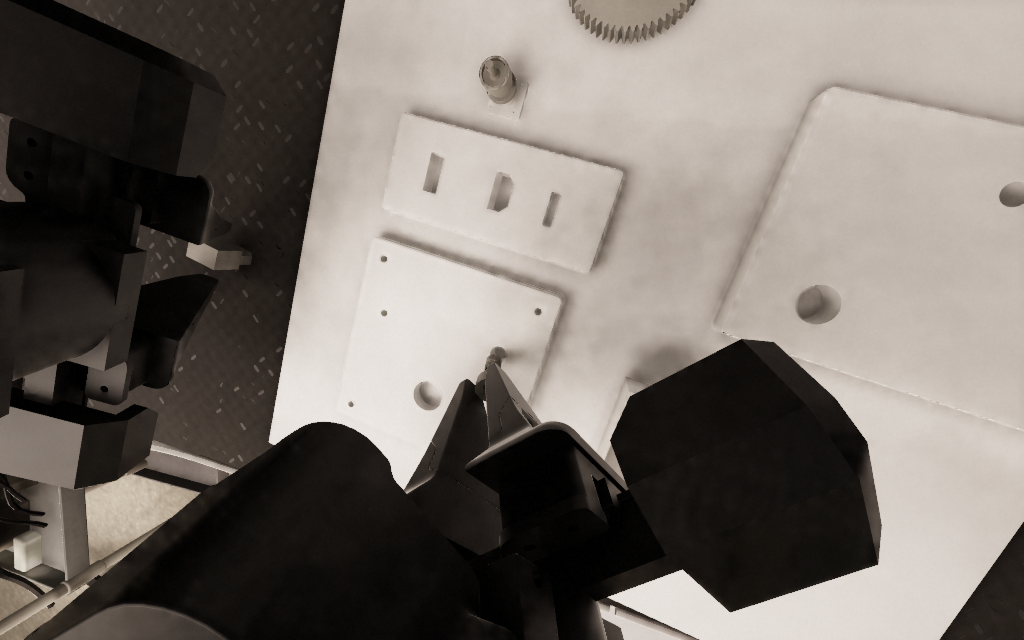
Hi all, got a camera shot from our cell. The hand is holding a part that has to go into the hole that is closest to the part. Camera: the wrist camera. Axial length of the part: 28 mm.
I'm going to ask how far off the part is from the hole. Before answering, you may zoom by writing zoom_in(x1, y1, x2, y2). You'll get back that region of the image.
zoom_in(440, 310, 540, 410)
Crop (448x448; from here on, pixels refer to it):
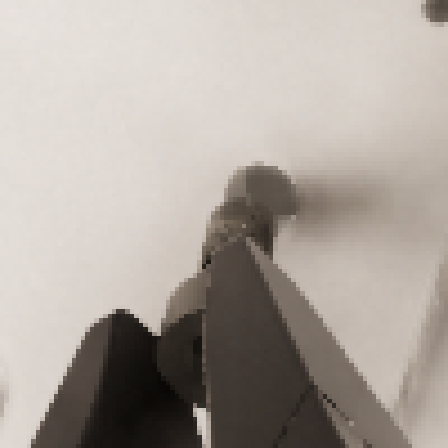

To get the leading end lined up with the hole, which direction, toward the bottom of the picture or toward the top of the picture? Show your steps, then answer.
Leading end at [242, 226], hole at [261, 200]
Gap along the axis ≈ 3.9 mm
Pushed straight in, it lands at [251, 218]
Its miss has a component of 18.3 px toward the bottom of the picture
Scale that way ≈ 8.11 px/mm
Offset = 18.3 / 8.11 = 2.3 mm
So: Up
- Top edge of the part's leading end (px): [241, 195]
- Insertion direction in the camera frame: [0.22, -0.15, 0.96]
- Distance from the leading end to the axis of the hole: 2.6 mm
